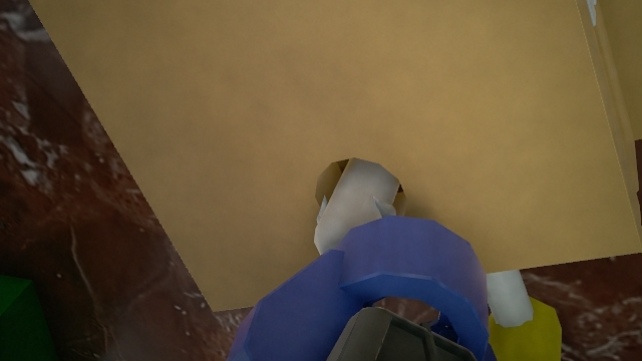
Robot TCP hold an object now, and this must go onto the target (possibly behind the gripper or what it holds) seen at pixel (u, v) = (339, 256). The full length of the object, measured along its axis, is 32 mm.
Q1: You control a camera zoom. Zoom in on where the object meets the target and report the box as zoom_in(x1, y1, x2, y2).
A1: zoom_in(300, 61, 600, 361)
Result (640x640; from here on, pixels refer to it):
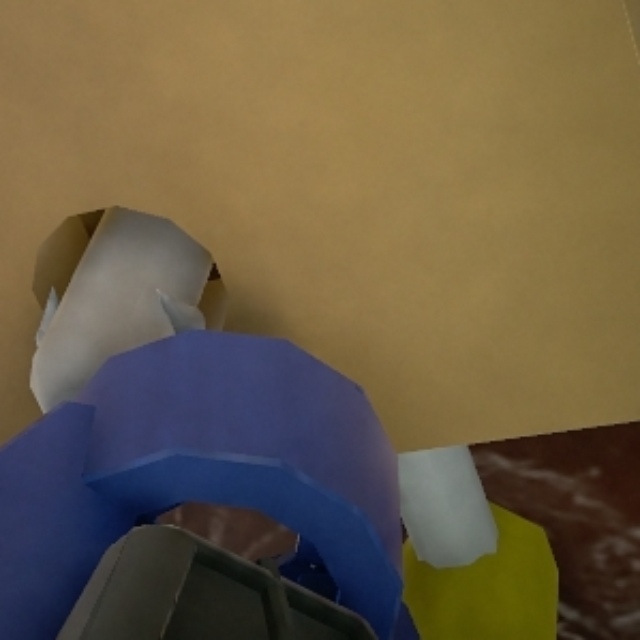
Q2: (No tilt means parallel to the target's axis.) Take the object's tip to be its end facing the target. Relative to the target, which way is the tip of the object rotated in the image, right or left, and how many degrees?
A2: Left, 7 degrees
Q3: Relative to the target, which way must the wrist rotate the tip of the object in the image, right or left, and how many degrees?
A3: Right, 7 degrees
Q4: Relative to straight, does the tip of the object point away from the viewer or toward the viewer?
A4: away
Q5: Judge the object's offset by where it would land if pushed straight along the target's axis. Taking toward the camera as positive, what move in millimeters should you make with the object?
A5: -2.7 mm
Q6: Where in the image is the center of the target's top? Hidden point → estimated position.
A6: (83, 415)
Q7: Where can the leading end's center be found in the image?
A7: (223, 466)
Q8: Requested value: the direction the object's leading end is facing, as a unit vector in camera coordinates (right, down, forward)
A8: [0.15, -0.52, 0.84]
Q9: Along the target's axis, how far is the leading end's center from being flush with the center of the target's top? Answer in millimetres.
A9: 2.8 mm
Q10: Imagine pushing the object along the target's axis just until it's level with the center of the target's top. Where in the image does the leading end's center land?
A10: (231, 437)
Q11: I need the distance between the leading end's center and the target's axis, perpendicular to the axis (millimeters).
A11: 10.0 mm
